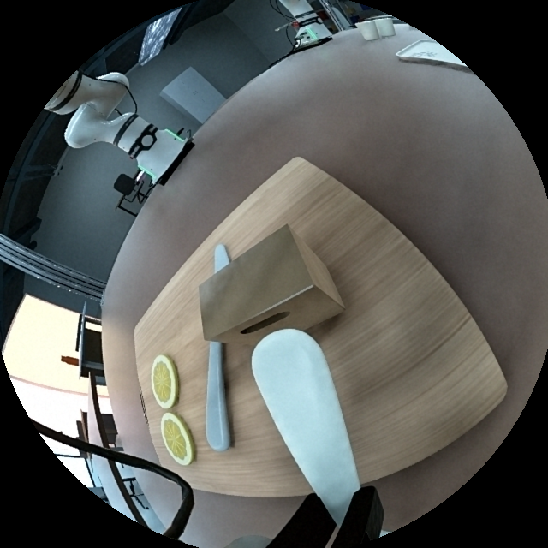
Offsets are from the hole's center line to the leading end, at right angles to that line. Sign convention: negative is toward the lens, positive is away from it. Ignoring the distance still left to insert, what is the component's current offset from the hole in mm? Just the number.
-17

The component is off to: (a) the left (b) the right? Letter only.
b

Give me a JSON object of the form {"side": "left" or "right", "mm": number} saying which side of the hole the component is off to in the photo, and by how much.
{"side": "right", "mm": 2}

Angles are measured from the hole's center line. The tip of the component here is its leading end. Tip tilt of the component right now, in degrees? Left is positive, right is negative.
+4°

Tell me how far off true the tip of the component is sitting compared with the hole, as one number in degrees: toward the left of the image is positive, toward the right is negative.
4°

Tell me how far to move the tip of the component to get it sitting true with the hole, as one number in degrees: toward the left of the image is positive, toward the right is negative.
-4°

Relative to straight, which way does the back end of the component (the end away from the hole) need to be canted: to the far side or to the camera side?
Camera side

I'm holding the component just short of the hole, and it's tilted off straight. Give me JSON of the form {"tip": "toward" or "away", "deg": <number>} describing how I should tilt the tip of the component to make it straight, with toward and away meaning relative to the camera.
{"tip": "away", "deg": 6}
